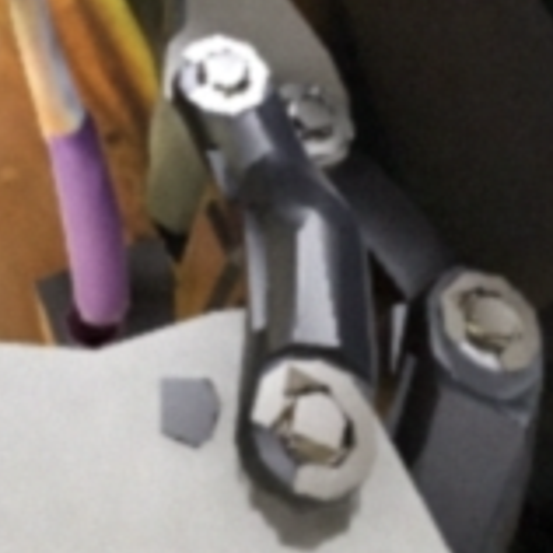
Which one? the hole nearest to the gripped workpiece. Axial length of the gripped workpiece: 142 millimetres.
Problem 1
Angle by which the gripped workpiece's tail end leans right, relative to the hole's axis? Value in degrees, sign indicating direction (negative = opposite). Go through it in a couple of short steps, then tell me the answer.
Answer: Leading end at x=102, y=302
50 mm back along its center line: x=87, y=166
If it were straight, that would be at x=88, y=171
The difference has a component of 0.8 px left
At about 4.89 px/mm, that's 0.8 / 4.89 = 0.2 mm
Its tail end leans asin(0.2 / 50) = 0° that way
So: 0
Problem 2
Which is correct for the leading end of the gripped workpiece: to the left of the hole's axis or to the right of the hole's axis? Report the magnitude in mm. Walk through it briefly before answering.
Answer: Leading end at x=102, y=302, hole at x=94, y=320
Gap along the axis ≈ 0.5 mm
Pushed straight in, it lands at x=103, y=303
Its miss has a component of 10.8 px right
Scale that way ≈ 4.19 px/mm
Offset = 10.8 / 4.19 = 2.6 mm
So: 2.6 mm right
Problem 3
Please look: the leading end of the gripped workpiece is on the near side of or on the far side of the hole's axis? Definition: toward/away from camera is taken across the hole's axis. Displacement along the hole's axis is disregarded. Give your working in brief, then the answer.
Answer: Leading end at x=102, y=302, hole at x=94, y=320
Gap along the axis ≈ 0.5 mm
Pushed straight in, it lands at x=103, y=303
Its miss has a component of 16.0 px to the far side
Scale that way ≈ 3.93 px/mm
Offset = 16.0 / 3.93 = 4.1 mm
So: Far side
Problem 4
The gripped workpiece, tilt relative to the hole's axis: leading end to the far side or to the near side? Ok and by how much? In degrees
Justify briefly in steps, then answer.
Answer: Leading end at x=102, y=302
50 mm back along its center line: x=87, y=166
If it were straight, that would be at x=88, y=171
The difference has a component of 4.8 px to the far side
At about 3.95 px/mm, that's 4.8 / 3.95 = 1.2 mm
Its tail end leans asin(1.2 / 50) = 1° that way, so its leading end points to the near side
So: 1° to the near side
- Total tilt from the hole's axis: 1°
